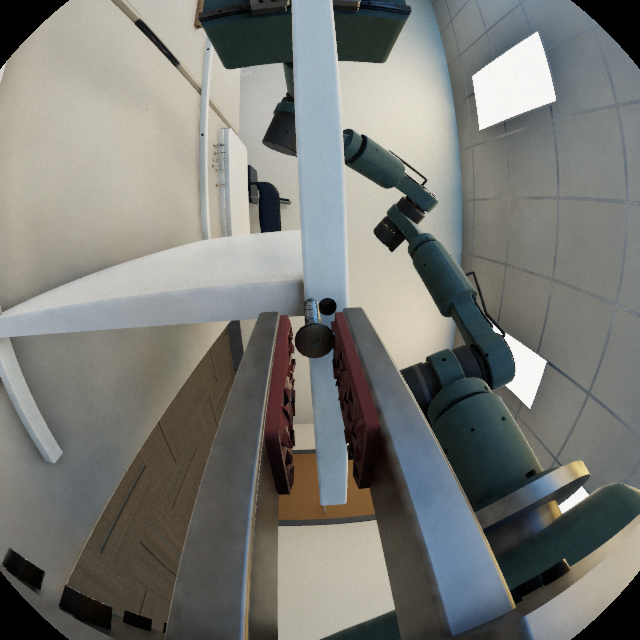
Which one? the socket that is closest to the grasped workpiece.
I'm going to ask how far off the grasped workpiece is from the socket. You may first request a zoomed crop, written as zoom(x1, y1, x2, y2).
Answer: zoom(250, 260, 350, 360)
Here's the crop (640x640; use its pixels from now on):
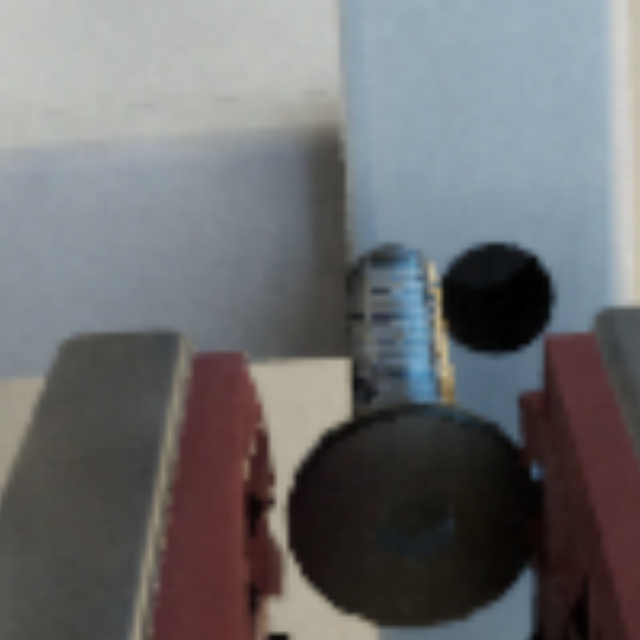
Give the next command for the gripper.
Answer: Tilt the grasped workpiece's rear end 5° nearer to the camera, pivoting on its leading end. Shift the grasped workpiece 5.4 mm to the right and 2.2 mm further from the camera. Then guide it straight in.
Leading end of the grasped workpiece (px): [391, 282]
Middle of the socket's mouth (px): [495, 299]
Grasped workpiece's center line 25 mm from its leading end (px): [413, 514]
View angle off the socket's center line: 18°
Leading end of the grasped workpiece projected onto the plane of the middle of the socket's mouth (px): [390, 273]
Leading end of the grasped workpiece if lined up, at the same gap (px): [497, 309]
